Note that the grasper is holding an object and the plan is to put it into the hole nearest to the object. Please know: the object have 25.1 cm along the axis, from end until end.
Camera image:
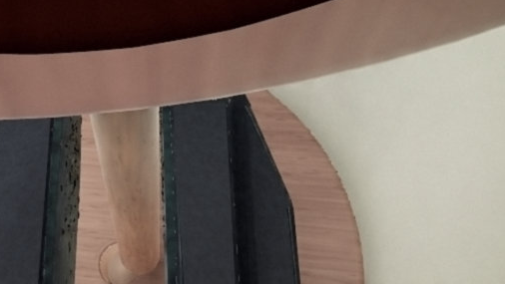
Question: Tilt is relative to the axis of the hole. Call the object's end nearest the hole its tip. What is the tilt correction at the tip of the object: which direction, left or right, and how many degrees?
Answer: Right, 12°
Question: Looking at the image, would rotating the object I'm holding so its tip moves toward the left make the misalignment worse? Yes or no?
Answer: Yes
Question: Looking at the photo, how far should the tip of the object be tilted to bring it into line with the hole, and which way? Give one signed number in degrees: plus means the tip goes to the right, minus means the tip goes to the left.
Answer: 12°
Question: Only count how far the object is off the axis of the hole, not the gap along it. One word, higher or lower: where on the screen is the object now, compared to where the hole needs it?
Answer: higher
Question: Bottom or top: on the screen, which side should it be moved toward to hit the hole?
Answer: bottom
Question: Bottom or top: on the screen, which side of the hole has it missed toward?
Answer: top
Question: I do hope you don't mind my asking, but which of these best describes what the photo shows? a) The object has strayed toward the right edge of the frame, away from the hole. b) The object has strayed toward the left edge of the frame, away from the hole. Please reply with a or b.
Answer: a
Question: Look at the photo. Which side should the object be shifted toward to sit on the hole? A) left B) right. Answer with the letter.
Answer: A
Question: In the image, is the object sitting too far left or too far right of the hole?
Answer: Right
